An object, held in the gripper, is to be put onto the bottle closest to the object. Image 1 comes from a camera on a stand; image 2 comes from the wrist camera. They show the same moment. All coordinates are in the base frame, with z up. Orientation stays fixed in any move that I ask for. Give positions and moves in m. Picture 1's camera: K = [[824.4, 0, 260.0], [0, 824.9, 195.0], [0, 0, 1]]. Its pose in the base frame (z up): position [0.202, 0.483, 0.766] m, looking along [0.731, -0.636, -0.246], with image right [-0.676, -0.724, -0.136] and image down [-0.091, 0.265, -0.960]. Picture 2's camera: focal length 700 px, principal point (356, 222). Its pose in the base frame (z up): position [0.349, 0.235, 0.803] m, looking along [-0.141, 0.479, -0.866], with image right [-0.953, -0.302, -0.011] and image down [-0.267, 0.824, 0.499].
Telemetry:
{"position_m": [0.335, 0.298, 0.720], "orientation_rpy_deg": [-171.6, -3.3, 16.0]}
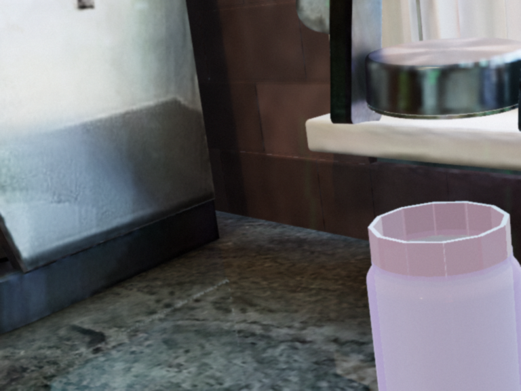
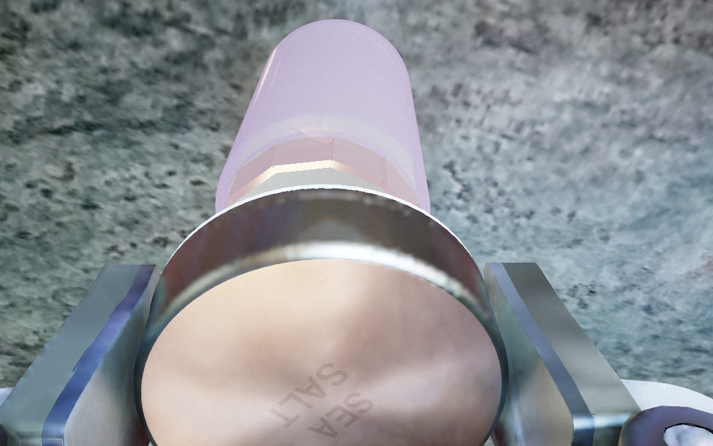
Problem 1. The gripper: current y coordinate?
0.298 m
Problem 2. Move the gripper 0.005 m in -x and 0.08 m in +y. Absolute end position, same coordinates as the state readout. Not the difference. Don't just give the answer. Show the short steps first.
Now at [0.335, 0.298, 0.720]
Move by [-0.005, 0.080, 0.000]
x: 0.335 - 0.005 = 0.330
y: 0.298 + 0.080 = 0.378
z: 0.720 + 0.000 = 0.720
Answer: [0.330, 0.378, 0.720]
